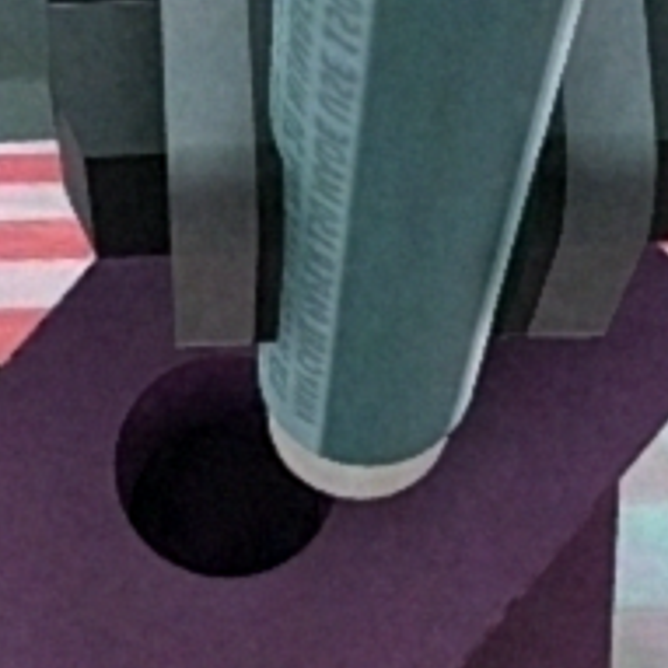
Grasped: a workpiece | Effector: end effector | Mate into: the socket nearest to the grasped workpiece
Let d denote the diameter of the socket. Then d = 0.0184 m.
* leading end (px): [357, 420]
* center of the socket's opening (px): [226, 465]
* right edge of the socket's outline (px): [340, 465]
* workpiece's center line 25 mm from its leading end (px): [381, 274]
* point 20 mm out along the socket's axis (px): [229, 426]
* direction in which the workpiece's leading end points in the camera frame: [0.04, 0.35, 0.94]
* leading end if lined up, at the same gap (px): [227, 452]

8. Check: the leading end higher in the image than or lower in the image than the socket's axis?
higher

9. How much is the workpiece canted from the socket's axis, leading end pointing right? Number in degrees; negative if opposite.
0

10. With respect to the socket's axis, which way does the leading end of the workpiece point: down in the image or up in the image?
down

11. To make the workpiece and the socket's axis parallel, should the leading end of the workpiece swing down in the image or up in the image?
up
